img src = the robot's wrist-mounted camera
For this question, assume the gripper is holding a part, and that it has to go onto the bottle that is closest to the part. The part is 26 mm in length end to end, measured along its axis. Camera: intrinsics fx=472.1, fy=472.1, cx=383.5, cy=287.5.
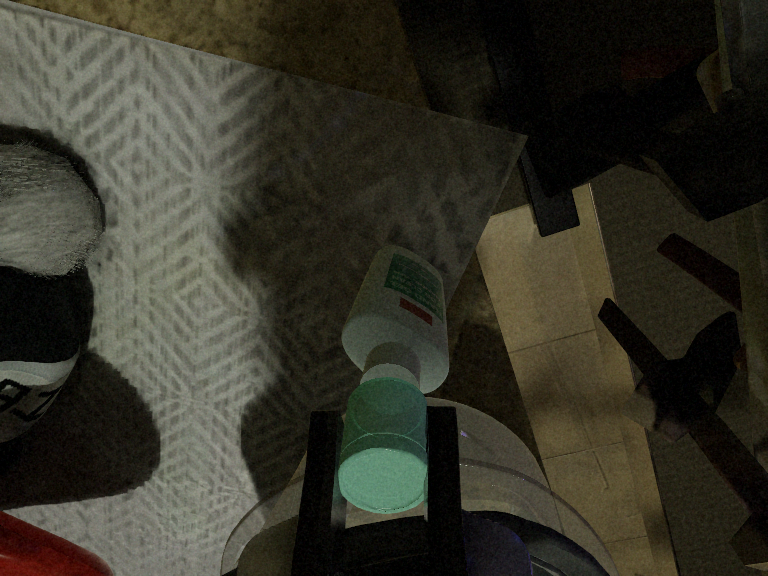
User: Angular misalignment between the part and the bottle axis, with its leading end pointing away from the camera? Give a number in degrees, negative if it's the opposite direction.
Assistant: -5.7
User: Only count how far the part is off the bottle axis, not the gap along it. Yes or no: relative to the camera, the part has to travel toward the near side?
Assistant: Yes
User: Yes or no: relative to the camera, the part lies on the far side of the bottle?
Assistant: Yes
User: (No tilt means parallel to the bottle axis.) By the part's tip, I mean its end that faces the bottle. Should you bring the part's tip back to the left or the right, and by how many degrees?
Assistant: The right, 4.1°
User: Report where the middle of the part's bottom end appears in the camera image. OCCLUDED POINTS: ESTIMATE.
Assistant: (387, 407)
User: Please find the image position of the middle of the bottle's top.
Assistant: (389, 389)
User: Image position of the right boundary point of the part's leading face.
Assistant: (427, 412)
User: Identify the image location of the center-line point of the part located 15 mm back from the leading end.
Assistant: (385, 448)
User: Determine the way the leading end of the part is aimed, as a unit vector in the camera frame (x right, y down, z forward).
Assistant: [0.03, -0.46, 0.89]
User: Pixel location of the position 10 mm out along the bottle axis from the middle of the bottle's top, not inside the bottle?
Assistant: (386, 410)
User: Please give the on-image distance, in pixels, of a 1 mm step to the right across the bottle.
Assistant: 3.4
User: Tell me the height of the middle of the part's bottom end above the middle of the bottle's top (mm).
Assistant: 6
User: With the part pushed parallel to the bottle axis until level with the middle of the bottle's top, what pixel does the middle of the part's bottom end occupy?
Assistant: (389, 394)
